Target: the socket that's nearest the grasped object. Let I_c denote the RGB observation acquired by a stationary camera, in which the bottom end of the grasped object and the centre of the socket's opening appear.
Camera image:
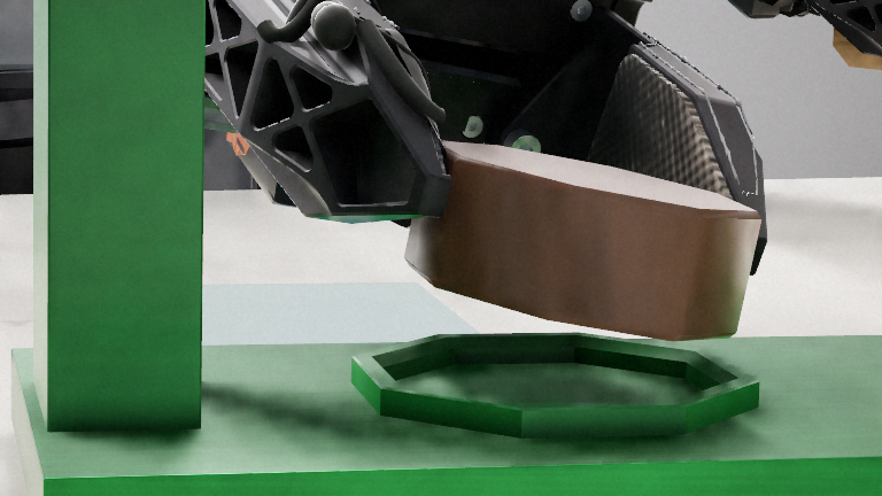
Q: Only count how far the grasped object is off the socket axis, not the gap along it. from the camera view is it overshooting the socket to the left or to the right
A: to the right

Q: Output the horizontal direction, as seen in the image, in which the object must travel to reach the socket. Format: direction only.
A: left

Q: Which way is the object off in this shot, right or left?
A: It's off to the right.

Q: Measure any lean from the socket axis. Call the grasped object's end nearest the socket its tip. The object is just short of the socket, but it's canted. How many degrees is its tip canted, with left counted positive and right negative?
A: +10°

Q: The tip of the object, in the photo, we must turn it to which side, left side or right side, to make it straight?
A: right

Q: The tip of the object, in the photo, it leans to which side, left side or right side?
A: left

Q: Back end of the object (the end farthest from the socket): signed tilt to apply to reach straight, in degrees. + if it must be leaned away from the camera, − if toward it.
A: -2°

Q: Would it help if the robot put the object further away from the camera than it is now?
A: Yes

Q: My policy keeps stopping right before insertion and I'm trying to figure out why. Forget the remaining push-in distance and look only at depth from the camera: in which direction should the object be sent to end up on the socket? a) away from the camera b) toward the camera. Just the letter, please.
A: a
